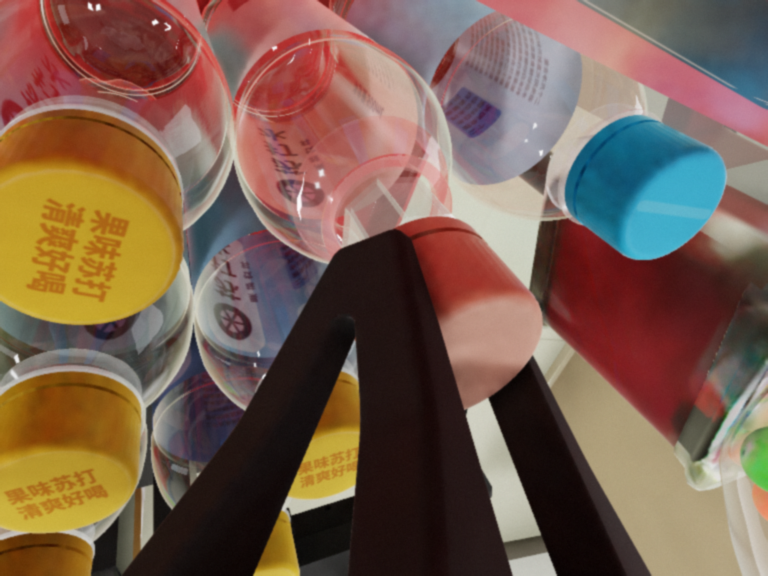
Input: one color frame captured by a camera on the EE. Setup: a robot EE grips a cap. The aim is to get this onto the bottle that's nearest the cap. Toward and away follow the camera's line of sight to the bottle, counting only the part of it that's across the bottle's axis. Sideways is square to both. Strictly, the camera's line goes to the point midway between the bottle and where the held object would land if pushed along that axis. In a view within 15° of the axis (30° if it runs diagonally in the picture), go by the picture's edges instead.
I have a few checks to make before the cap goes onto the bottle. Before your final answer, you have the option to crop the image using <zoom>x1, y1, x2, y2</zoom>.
<zoom>190, 160, 490, 460</zoom>
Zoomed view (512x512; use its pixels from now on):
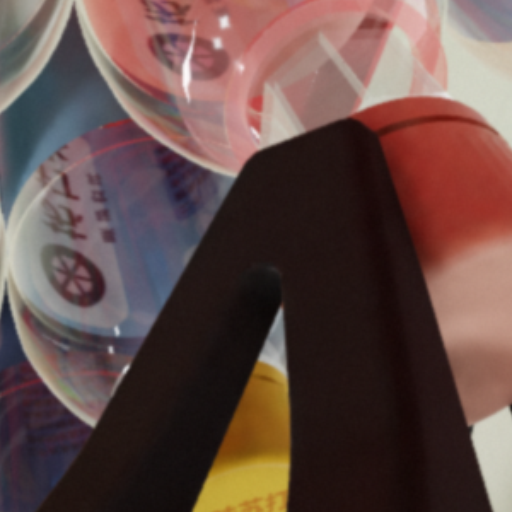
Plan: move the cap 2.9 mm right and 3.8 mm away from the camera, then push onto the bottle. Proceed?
No. Swing the cap's rear end 5° towards the camera, pivoting on its leading end. Then make that move, and slide it straight on.
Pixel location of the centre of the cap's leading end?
[384, 212]
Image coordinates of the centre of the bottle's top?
[392, 179]
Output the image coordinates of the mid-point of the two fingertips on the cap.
[405, 199]
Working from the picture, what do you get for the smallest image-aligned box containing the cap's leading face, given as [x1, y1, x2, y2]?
[256, 96, 503, 311]
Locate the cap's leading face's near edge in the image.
[326, 129]
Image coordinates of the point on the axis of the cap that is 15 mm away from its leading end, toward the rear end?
[450, 307]
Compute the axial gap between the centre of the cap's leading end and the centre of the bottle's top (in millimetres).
7.9
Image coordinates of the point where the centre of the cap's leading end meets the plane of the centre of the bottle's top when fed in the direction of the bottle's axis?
[358, 173]
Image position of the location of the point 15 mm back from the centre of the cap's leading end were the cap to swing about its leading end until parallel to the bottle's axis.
[443, 302]
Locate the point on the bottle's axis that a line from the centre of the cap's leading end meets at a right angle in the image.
[420, 218]
